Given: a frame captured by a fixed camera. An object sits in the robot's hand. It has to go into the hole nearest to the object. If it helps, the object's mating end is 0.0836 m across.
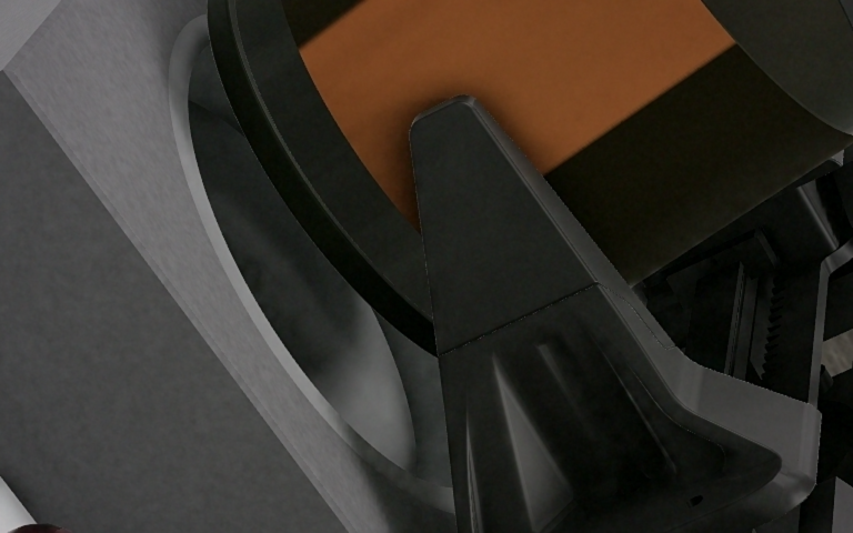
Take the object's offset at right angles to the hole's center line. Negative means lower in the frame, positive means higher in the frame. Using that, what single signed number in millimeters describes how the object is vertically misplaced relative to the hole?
+11.4 mm

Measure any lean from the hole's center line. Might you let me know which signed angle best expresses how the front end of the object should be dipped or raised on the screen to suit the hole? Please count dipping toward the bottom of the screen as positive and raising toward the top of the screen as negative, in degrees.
-4°

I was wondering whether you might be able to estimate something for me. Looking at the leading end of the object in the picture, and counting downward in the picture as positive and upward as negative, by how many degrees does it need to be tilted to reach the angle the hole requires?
-4°
